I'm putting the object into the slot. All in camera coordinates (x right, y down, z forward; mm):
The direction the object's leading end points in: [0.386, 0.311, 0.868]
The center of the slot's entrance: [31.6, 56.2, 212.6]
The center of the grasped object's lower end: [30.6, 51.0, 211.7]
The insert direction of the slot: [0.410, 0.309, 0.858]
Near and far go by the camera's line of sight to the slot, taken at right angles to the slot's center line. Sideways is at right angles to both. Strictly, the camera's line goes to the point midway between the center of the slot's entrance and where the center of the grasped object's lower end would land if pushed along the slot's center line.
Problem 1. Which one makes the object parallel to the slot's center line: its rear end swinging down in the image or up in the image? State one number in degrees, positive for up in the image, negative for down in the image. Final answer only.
0
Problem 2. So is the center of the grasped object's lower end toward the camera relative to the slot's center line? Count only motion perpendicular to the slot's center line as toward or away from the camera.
No
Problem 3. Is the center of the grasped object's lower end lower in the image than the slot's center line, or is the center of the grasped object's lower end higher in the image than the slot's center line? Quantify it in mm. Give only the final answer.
Higher, 4.4 mm
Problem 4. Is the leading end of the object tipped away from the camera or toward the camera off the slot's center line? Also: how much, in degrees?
Away, 1°
